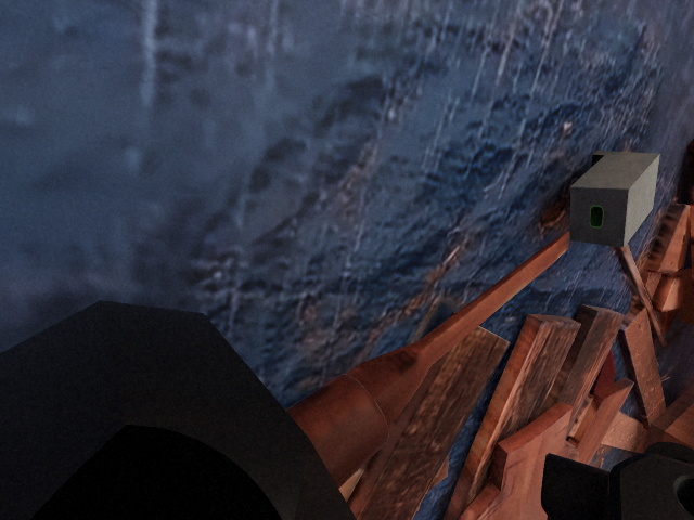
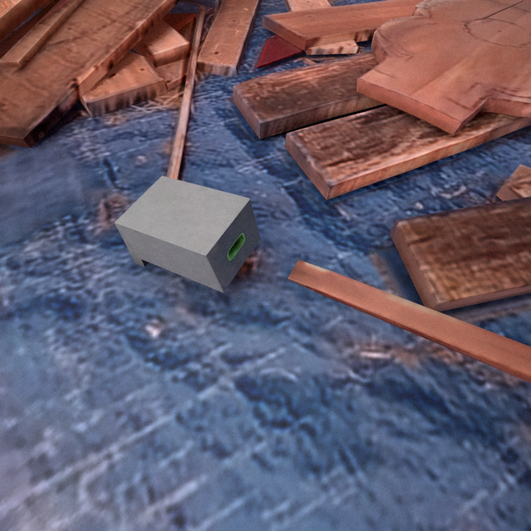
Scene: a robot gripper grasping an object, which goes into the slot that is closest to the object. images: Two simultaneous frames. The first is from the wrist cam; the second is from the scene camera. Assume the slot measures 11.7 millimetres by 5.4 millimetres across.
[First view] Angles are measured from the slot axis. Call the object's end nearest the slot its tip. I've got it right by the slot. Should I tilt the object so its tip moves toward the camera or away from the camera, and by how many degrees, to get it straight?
Tip away from the camera, 5.0°
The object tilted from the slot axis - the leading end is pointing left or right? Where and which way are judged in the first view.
right
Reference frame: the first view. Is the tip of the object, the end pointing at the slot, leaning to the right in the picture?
Yes
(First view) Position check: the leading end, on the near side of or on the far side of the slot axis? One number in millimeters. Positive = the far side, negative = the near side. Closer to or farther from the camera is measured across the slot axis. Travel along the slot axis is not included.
2
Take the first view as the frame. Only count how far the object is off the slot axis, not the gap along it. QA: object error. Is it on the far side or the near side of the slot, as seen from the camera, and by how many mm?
Far side, 2 mm
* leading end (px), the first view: [568, 239]
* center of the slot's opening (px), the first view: [596, 216]
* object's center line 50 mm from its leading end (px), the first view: [504, 288]
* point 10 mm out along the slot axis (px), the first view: [589, 224]
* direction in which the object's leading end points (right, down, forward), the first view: [0.81, -0.46, 0.36]
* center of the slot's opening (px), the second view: [236, 246]
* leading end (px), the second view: [293, 269]
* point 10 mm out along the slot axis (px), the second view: [256, 253]
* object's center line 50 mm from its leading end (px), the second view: [418, 321]
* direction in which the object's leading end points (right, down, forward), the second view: [-0.88, -0.37, 0.29]
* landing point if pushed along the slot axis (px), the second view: [239, 250]
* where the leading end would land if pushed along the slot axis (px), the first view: [588, 217]
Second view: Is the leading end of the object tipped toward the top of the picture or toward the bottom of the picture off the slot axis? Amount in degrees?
up, 3.8 degrees
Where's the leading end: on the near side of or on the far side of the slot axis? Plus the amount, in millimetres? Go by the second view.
far side, 3 mm
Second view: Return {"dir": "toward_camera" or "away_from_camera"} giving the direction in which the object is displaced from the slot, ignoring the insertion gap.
{"dir": "away_from_camera"}
